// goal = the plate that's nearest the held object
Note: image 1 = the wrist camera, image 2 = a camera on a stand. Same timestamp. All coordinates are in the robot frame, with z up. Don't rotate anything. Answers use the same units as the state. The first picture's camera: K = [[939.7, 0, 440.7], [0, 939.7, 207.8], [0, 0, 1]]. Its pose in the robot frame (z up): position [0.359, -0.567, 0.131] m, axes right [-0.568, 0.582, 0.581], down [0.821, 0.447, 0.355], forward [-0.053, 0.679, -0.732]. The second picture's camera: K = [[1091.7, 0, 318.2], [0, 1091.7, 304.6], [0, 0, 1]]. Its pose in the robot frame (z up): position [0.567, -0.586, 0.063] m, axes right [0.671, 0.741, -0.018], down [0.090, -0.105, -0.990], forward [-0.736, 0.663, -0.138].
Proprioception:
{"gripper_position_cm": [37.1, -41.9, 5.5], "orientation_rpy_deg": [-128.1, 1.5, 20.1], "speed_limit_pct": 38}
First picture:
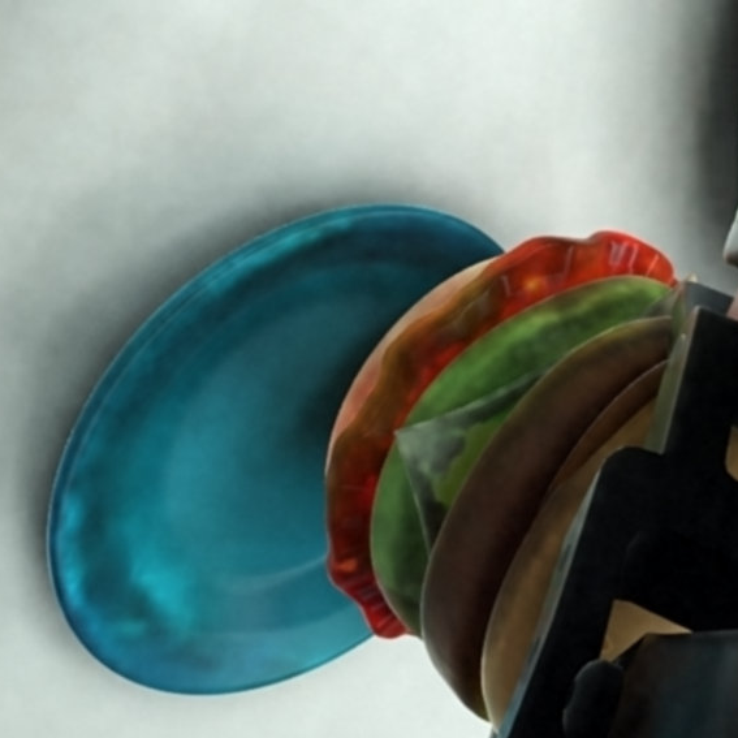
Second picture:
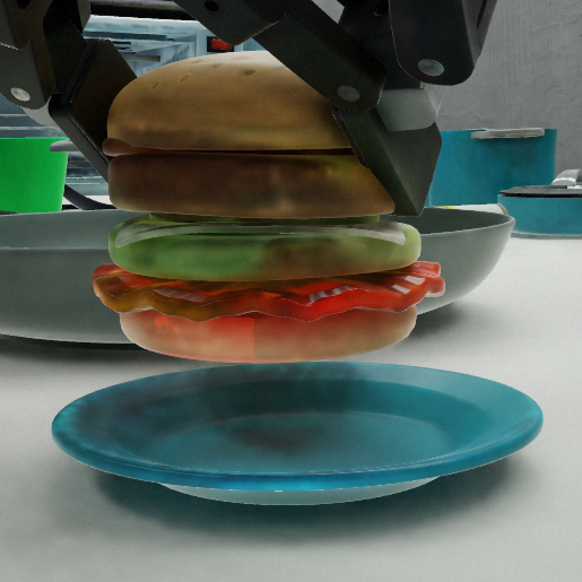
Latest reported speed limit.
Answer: 38%
